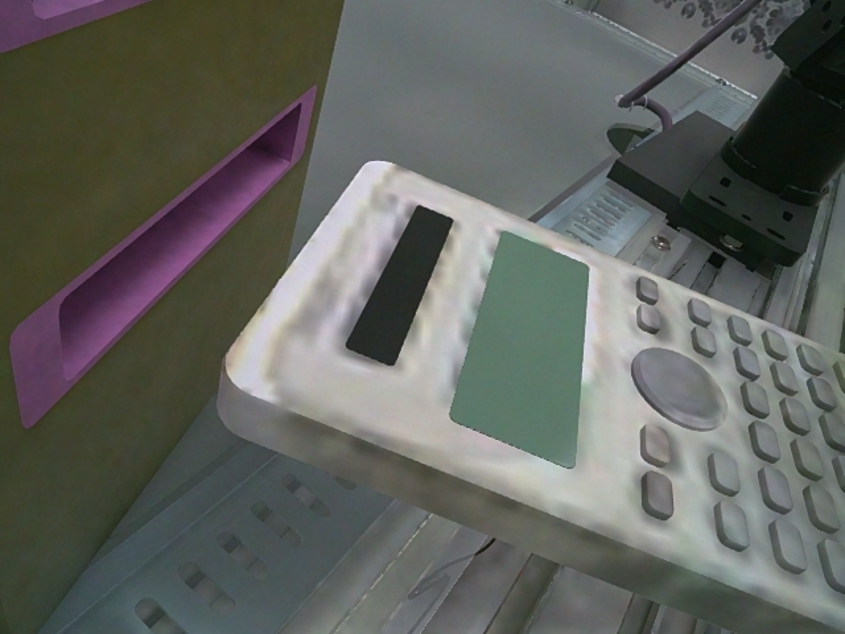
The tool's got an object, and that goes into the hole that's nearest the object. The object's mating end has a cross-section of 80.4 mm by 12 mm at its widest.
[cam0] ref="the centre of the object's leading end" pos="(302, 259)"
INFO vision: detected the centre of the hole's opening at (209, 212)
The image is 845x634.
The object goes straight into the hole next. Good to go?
Yes. It's lined up and straight, so push it straight in.
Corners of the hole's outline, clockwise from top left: (57, 303), (303, 100), (290, 163), (64, 385)
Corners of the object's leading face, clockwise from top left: (367, 156), (355, 197), (208, 412), (214, 364)
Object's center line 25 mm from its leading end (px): (418, 307)
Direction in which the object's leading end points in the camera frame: [-0.92, -0.38, -0.01]

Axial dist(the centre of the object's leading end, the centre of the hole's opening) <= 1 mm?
No
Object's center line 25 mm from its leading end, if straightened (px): (417, 308)
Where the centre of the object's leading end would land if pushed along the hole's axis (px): (208, 219)
